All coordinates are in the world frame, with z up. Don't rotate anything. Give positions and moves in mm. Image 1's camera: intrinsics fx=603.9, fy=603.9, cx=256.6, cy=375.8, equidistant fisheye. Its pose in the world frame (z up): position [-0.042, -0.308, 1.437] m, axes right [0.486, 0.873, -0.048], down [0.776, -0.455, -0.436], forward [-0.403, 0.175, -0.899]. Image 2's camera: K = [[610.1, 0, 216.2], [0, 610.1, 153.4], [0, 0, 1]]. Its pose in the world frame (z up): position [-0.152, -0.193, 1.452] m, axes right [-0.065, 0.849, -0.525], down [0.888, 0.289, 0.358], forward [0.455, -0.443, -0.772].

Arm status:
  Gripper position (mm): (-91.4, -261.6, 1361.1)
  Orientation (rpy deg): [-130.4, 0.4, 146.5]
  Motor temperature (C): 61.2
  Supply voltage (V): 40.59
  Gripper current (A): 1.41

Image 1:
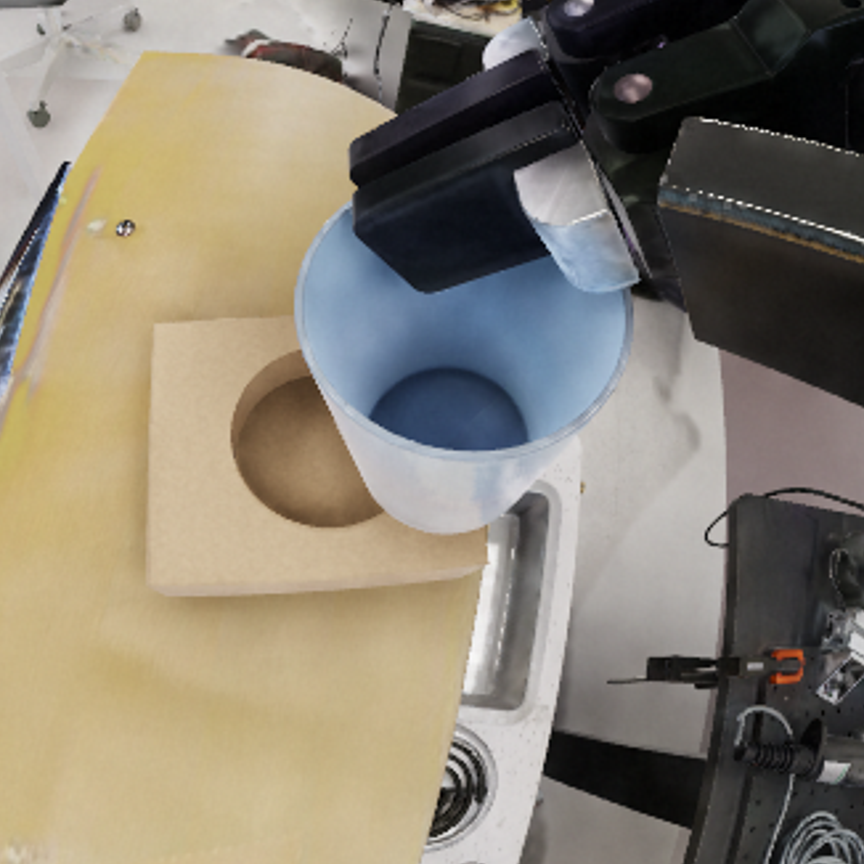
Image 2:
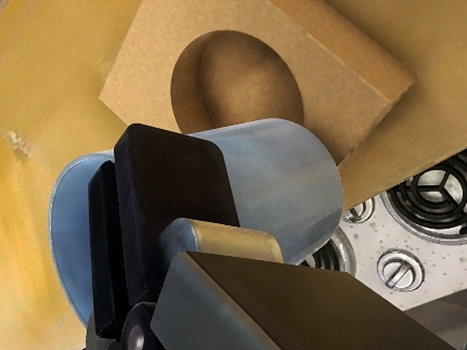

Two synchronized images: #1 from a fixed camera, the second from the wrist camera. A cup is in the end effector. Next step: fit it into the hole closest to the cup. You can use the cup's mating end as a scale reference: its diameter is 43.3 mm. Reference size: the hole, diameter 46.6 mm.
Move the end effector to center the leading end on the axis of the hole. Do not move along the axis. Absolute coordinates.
(-110.1, -282.5, 1361.1)
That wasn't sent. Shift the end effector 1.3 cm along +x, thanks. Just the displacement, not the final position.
(13.0, 0.0, 0.0)
